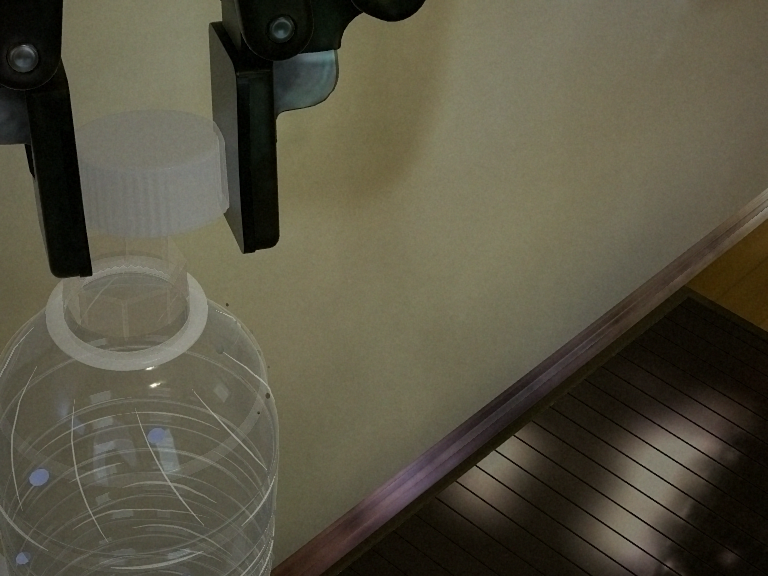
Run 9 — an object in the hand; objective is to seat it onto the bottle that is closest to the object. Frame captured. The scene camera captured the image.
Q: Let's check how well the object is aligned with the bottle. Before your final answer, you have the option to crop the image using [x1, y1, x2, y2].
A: [0, 100, 340, 440]
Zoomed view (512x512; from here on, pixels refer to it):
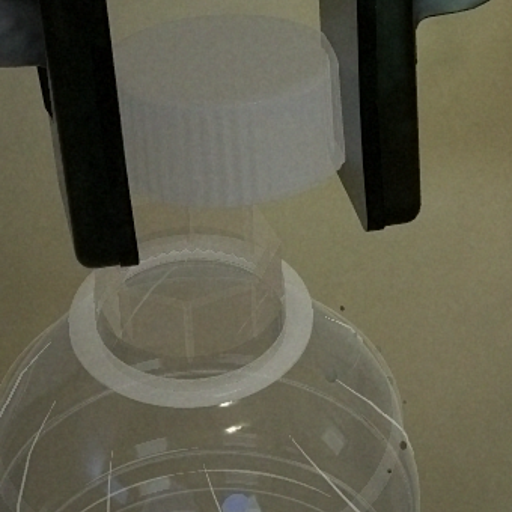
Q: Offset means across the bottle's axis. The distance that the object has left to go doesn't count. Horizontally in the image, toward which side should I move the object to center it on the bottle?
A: The left.
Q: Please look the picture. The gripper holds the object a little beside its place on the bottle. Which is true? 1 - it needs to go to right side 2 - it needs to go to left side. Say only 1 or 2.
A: 2
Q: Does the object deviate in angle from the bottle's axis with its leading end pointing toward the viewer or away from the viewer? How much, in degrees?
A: toward, 15 degrees
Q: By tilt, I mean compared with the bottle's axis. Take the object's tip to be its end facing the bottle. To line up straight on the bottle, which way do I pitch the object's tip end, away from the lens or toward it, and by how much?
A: Away from the lens, 15°
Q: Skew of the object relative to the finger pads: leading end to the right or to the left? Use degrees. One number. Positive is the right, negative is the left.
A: -1
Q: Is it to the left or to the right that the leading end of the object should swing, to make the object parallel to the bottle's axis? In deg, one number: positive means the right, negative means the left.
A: -2
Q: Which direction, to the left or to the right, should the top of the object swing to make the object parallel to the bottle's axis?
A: right
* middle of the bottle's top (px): (187,244)
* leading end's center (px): (229,155)
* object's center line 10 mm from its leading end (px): (223,80)
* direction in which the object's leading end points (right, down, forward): [-0.01, 0.87, 0.49]
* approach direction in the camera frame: [-0.09, 0.72, 0.68]
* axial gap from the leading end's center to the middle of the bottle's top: 16.0 mm
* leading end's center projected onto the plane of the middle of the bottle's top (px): (233,251)
